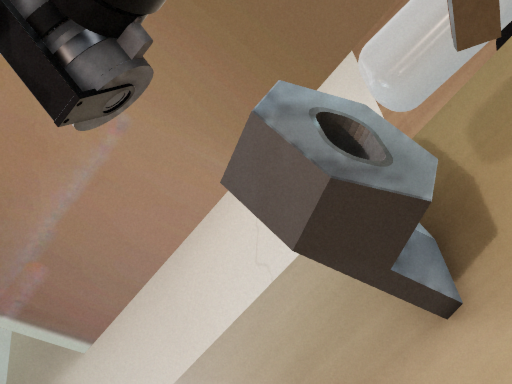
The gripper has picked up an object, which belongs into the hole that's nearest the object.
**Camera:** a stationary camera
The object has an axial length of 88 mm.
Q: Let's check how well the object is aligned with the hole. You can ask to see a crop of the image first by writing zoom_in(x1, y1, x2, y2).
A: zoom_in(240, 0, 470, 230)
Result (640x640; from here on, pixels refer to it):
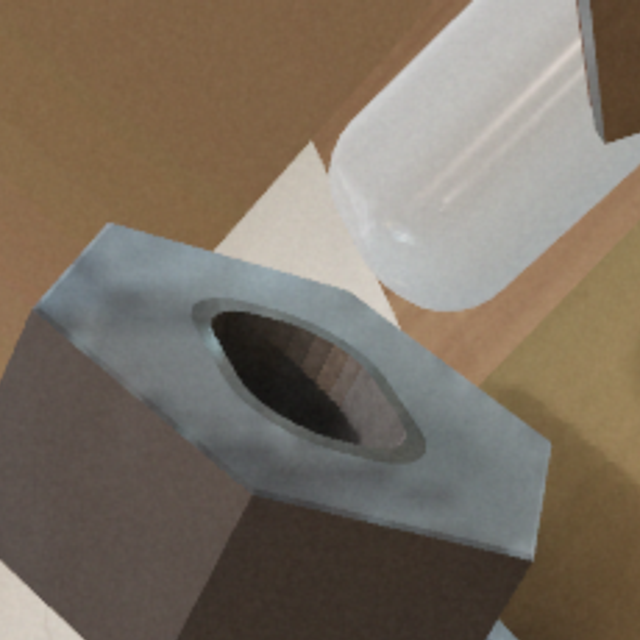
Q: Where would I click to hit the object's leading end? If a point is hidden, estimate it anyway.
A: (370, 256)
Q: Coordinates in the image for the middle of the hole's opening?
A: (307, 377)
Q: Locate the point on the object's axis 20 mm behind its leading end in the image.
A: (474, 158)
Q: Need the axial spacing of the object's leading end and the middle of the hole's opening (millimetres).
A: 21
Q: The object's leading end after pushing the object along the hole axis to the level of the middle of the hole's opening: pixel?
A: (308, 378)
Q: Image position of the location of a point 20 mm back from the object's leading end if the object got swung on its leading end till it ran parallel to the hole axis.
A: (434, 133)
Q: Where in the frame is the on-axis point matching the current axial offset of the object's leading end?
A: (369, 256)
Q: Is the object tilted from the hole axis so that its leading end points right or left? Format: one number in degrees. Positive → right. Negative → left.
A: -19
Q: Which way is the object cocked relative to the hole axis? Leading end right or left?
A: Left
